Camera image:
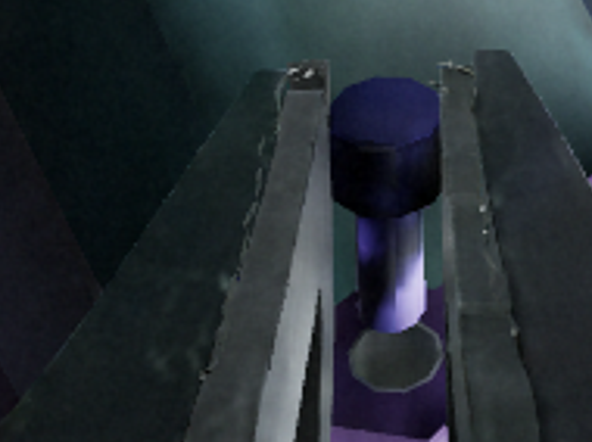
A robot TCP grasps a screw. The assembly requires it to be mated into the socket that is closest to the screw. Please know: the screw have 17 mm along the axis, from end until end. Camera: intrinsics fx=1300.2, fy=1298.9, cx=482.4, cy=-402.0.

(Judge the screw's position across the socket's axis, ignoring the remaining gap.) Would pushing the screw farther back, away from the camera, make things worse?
Yes
